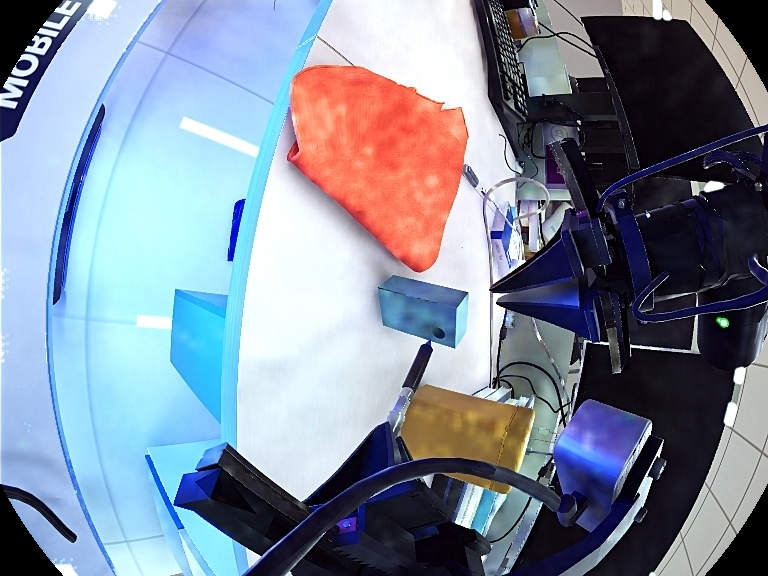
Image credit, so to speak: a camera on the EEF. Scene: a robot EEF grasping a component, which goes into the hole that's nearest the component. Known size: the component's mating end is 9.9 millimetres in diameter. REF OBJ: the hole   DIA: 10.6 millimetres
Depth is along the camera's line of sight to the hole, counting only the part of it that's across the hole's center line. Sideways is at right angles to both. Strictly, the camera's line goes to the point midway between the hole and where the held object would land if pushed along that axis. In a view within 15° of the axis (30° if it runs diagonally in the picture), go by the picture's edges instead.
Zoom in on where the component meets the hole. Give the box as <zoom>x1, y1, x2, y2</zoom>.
<zoom>370, 290, 470, 390</zoom>
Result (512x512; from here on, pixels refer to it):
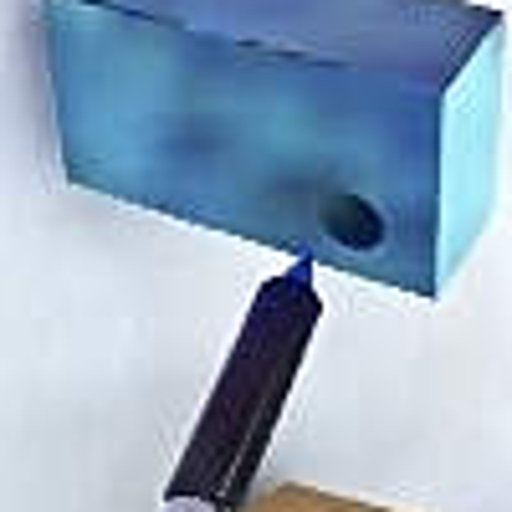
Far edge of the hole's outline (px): (335, 240)
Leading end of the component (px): (308, 255)
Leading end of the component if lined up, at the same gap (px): (332, 245)
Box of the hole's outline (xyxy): [319, 191, 383, 250]
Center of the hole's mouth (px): (351, 221)
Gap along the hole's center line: 6.1 mm

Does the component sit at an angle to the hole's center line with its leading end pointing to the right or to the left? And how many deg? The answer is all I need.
11 degrees left

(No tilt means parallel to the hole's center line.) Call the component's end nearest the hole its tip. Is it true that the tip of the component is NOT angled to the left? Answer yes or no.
no
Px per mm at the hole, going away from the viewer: 4.7

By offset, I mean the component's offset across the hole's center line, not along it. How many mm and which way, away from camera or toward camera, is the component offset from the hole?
4.9 mm away from the camera.

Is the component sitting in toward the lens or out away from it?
out
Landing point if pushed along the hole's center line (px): (327, 231)

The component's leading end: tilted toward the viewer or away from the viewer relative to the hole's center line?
Away

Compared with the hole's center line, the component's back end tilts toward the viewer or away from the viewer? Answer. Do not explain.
Toward
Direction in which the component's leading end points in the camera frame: [0.38, -0.50, 0.78]
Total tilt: 12 degrees
